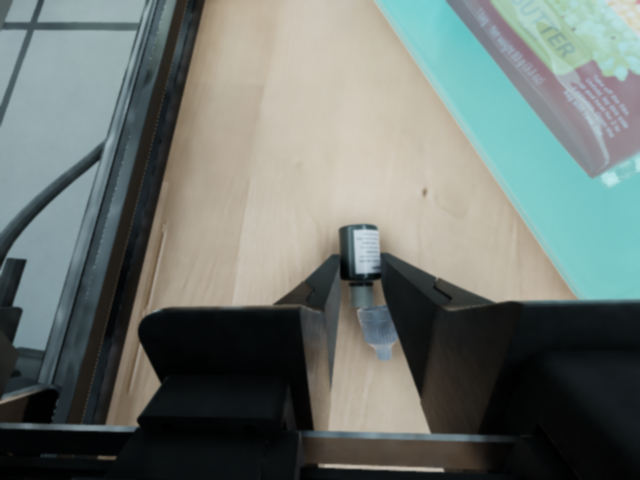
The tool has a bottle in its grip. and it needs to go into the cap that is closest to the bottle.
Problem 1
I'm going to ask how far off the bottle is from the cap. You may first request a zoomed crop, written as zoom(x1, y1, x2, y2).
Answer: zoom(300, 220, 410, 330)
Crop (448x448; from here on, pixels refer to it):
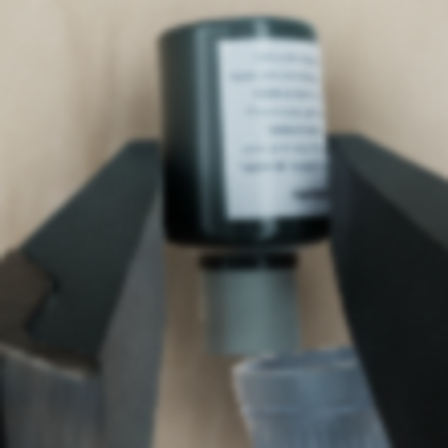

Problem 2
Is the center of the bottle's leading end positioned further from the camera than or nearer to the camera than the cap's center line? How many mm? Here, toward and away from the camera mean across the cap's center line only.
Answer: Hard to tell from this view: somewhere between 5 mm nearer and 8 mm further. I'd look again from closer, or from another side.

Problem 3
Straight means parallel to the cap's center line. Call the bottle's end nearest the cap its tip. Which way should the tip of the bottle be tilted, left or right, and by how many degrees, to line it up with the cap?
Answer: Right, 7 degrees

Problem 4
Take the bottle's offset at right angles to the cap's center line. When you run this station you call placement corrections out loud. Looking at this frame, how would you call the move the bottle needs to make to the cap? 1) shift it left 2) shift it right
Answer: 2

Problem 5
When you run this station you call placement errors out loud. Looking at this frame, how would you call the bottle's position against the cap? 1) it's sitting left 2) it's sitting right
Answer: 1

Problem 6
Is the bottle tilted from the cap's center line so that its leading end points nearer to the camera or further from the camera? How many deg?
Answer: 2 degrees further

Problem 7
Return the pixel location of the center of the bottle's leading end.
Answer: [251, 348]

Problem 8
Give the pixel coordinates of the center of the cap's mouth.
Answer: [308, 359]

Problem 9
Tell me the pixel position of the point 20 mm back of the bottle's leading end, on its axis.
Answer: [242, 168]

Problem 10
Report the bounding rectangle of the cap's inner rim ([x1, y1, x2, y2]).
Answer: [244, 347, 375, 371]

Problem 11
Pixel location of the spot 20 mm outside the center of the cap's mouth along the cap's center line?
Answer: [276, 181]

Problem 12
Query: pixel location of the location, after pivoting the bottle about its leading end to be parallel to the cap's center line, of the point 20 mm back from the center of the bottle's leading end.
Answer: [221, 170]

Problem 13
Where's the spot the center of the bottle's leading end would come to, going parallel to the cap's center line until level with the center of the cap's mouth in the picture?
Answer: [255, 367]
